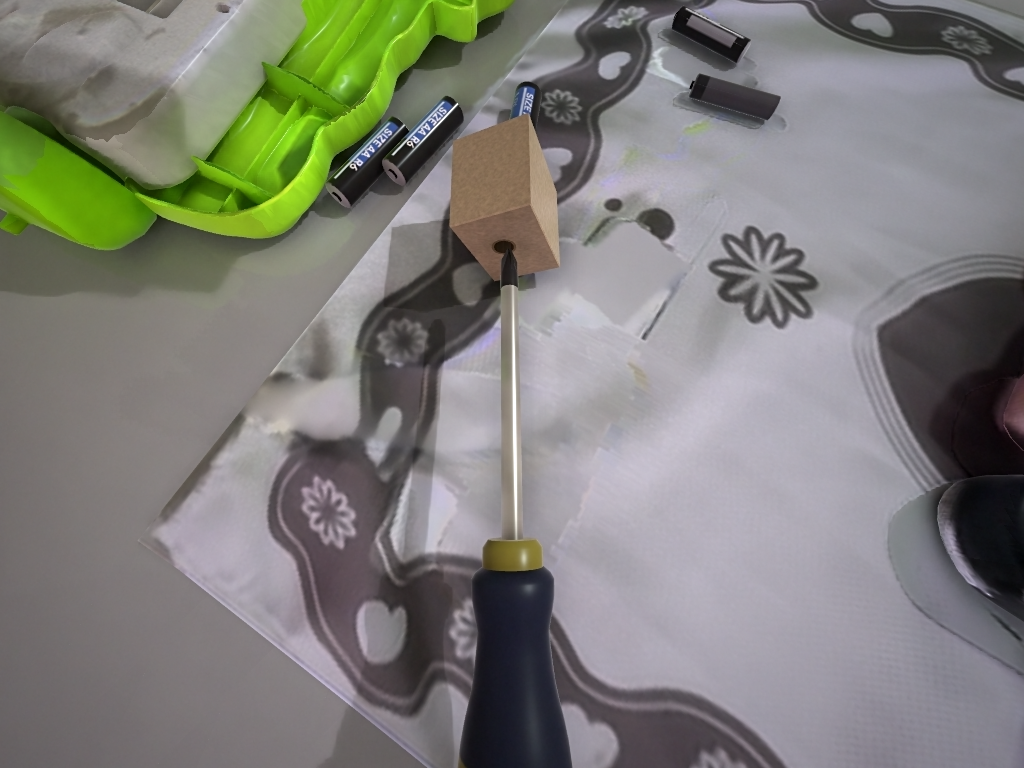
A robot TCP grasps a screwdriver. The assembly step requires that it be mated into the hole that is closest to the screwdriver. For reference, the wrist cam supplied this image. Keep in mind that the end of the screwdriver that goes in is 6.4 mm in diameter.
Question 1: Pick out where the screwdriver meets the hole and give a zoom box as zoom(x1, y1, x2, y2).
zoom(450, 190, 580, 320)
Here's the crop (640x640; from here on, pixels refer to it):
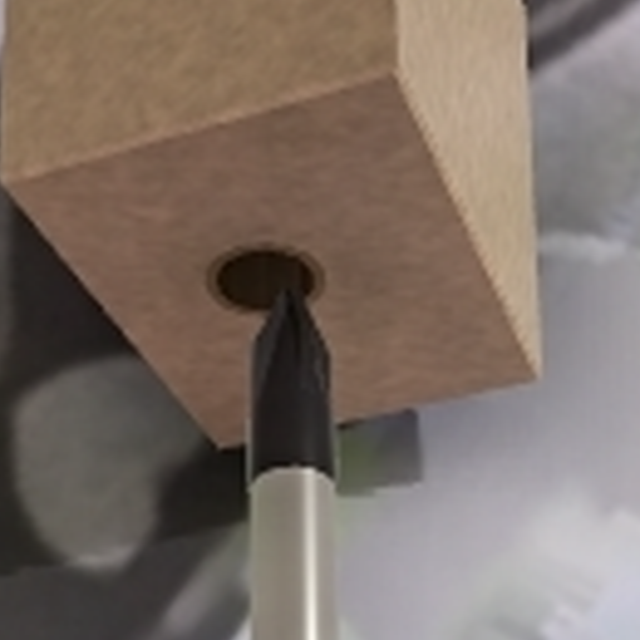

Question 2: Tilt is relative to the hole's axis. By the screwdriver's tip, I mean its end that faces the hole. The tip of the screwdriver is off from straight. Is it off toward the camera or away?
away

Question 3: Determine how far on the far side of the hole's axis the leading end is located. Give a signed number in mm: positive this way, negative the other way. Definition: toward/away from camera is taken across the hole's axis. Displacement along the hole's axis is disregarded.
-9

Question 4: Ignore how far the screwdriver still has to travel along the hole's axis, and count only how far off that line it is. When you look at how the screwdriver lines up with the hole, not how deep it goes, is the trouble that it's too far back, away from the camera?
No
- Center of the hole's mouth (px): (265, 281)
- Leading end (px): (290, 294)
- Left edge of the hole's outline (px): (215, 281)
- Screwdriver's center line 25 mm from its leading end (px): (293, 589)
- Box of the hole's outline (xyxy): [216, 250, 313, 310]
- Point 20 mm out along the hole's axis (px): (265, 504)
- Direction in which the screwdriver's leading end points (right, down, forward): [-0.01, -0.95, 0.31]
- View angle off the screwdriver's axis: 52°
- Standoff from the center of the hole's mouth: 7 mm
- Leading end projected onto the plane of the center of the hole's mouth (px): (290, 209)
